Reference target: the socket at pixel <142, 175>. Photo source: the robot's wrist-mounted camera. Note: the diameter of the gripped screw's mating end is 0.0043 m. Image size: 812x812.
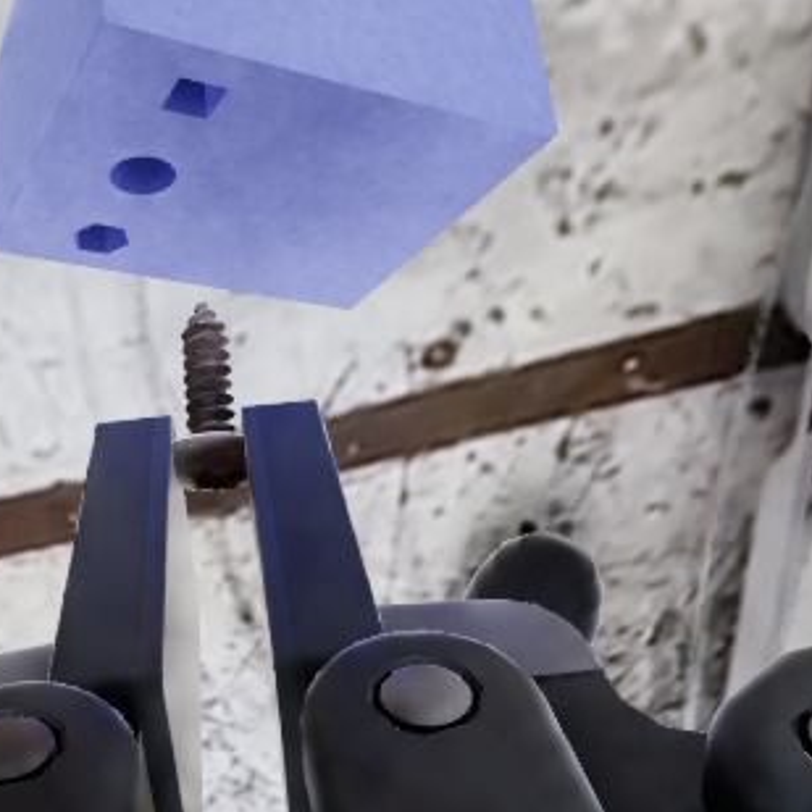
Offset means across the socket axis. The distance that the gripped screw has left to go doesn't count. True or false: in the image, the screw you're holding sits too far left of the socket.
False

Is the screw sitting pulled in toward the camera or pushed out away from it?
Pulled in toward the camera, 2 mm.
